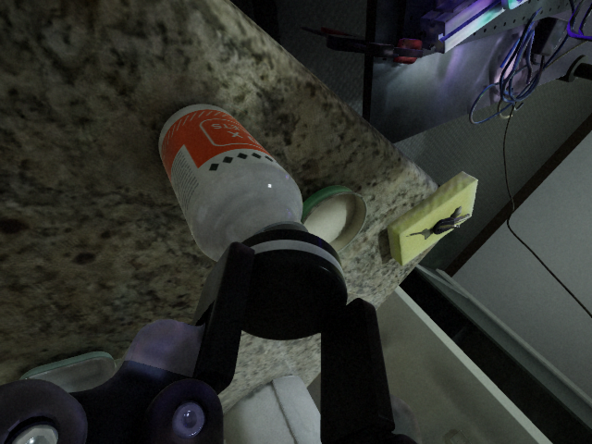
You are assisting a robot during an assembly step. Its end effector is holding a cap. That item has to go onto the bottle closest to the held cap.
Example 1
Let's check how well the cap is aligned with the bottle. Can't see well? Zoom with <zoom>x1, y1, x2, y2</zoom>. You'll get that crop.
<zoom>210, 180, 410, 380</zoom>
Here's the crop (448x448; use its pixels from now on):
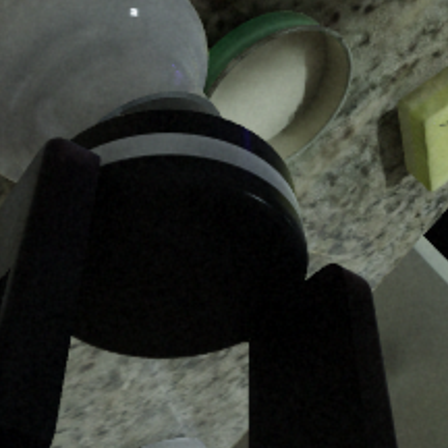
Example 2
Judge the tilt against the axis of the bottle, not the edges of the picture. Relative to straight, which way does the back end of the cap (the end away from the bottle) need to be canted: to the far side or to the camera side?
Far side
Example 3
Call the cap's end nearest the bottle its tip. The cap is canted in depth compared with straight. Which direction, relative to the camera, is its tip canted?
Away from the camera
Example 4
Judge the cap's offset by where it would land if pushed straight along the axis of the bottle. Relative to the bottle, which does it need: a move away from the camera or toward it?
away
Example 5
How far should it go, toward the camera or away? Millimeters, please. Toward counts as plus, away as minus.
-3.9 mm
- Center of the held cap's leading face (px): [166, 208]
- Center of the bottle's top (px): [145, 166]
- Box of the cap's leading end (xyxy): [36, 106, 295, 289]
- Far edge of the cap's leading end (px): [205, 285]
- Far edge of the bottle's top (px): [174, 210]
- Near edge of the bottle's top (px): [110, 111]
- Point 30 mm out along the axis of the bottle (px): [234, 301]
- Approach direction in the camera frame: [-0.47, -0.58, 0.67]
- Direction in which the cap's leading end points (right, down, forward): [-0.04, -0.60, 0.80]
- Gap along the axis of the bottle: 12.6 mm
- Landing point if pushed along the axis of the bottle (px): [132, 156]
